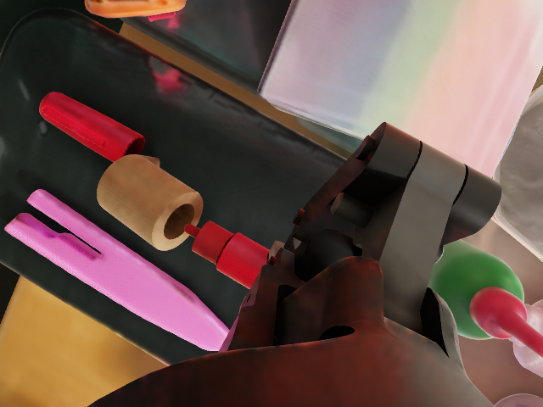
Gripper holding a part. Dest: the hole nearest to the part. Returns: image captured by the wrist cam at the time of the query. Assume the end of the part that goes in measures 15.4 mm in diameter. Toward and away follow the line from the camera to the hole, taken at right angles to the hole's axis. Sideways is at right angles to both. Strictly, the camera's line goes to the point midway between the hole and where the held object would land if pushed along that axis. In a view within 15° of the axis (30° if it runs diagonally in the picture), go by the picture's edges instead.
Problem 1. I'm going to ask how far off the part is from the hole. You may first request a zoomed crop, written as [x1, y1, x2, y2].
[150, 160, 290, 300]
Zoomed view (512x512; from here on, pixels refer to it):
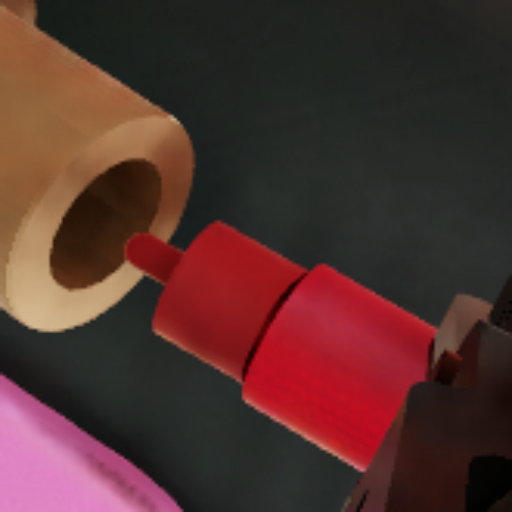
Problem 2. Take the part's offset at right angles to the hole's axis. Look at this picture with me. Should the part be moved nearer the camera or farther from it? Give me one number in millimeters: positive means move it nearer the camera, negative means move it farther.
+1.6 mm
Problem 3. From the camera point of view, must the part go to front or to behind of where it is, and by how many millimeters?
To front, 1.6 mm
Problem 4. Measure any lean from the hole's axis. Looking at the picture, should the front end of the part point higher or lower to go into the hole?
higher
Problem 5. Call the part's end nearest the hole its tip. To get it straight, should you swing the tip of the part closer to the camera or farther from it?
farther
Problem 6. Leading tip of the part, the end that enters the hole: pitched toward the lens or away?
Toward the lens
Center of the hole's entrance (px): [107, 224]
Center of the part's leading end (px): [128, 242]
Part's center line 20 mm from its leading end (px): [268, 323]
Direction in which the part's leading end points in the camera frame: [-0.86, -0.47, 0.17]
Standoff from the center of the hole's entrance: 2.8 mm
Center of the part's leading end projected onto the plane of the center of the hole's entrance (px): [111, 230]
